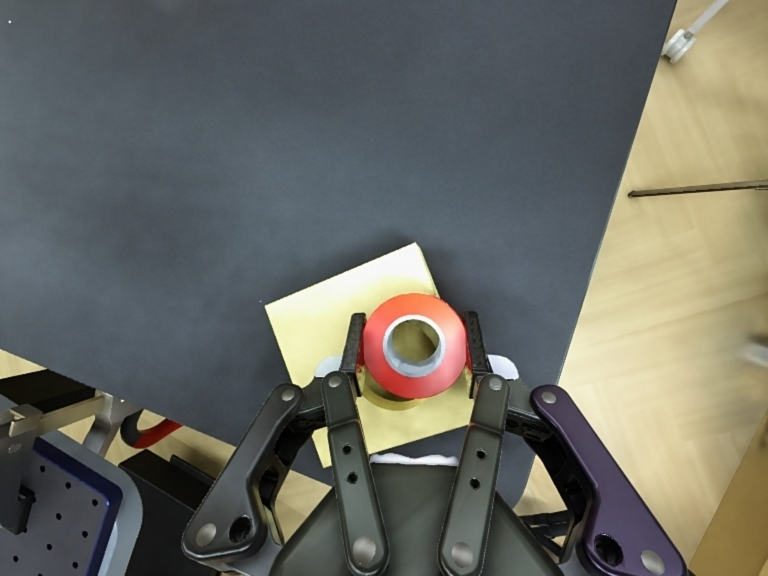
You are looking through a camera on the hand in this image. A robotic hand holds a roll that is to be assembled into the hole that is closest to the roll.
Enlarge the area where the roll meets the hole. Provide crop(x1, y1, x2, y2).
crop(290, 200, 580, 490)
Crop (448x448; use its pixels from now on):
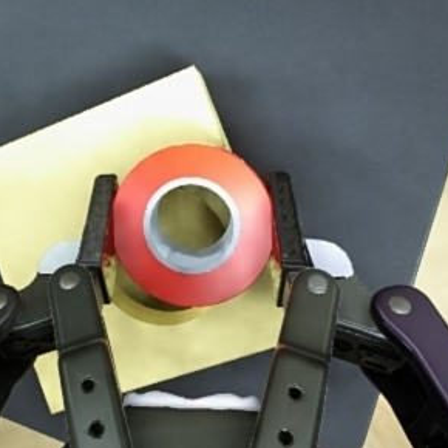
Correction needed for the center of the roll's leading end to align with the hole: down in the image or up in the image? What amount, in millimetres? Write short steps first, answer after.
Leading end at [193, 212], hole at [159, 255]
Gap along the axis ≈ 3.4 mm
Pushed straight in, it lands at [194, 211]
Its miss has a component of 45.3 px up in the image
Scale that way ≈ 2.69 px/mm
Offset = 45.3 / 2.69 = 16.8 mm
Answer: Down, 16.8 mm
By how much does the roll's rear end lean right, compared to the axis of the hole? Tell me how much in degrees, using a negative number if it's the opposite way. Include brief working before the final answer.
Leading end at [193, 212]
20 mm back along its center line: [191, 223]
If it were straight, that would be at [187, 222]
The difference has a component of 4.1 px right
At about 3.1 px/mm, that's 4.1 / 3.1 = 1.3 mm
Its rear end leans asin(1.3 / 20) = 4° that way, so its leading end points left
Answer: +4
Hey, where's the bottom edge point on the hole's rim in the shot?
[159, 325]
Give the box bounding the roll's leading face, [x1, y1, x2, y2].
[124, 141, 266, 283]
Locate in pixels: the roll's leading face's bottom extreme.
[193, 283]
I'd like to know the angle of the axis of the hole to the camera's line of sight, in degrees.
17 degrees
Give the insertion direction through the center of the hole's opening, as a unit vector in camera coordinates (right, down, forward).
[0.19, -0.01, 0.98]
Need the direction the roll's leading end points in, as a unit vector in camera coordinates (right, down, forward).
[0.13, -0.01, 0.99]
